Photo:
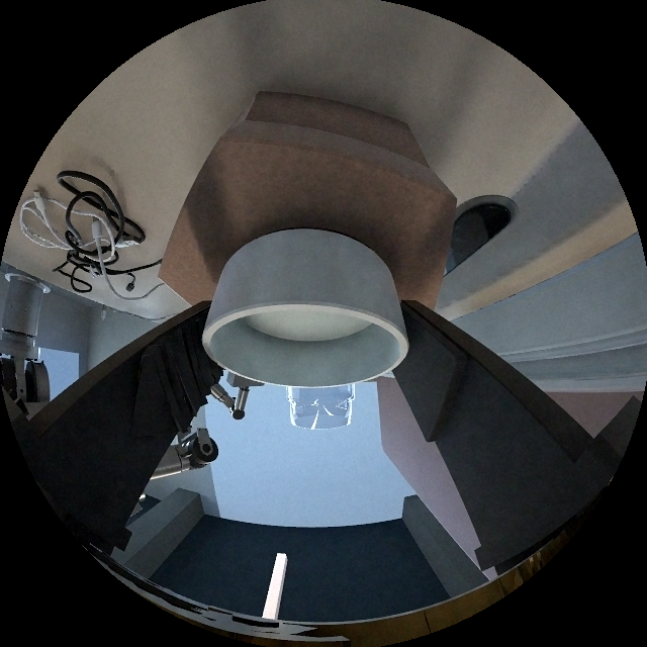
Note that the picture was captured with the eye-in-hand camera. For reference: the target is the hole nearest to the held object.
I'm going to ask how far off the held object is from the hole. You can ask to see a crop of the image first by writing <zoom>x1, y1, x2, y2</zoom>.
<zoom>200, 140, 500, 440</zoom>
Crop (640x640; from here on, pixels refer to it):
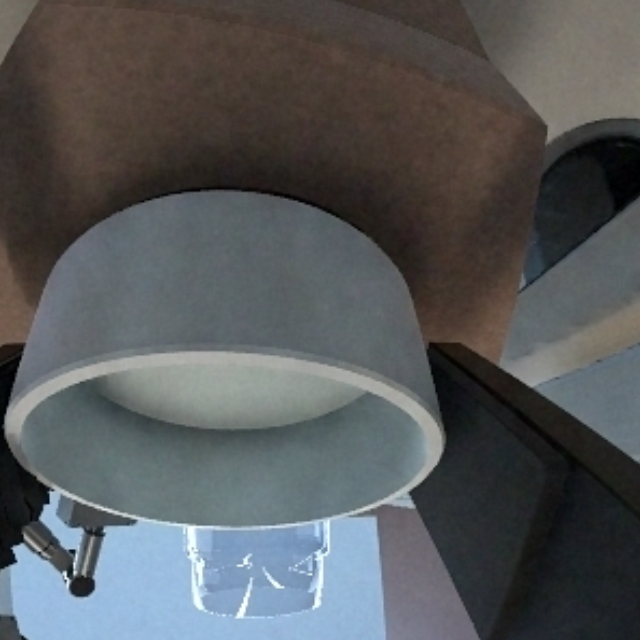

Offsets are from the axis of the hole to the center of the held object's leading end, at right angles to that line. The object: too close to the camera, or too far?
Too close

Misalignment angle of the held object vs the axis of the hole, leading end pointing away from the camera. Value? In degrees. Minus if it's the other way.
1.1

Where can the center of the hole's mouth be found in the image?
(227, 327)

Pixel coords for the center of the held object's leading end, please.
(226, 337)

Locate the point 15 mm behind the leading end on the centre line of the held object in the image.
(223, 408)

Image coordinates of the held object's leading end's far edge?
(225, 420)

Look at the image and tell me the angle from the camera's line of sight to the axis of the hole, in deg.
52.9°

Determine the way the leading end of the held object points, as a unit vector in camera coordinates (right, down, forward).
[-0.01, -0.86, 0.51]

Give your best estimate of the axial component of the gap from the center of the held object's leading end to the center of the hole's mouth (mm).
8.1 mm

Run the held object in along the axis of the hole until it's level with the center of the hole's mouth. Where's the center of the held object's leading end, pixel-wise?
(227, 304)

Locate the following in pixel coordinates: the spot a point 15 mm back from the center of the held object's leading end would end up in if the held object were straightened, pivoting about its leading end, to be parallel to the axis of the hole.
(225, 409)
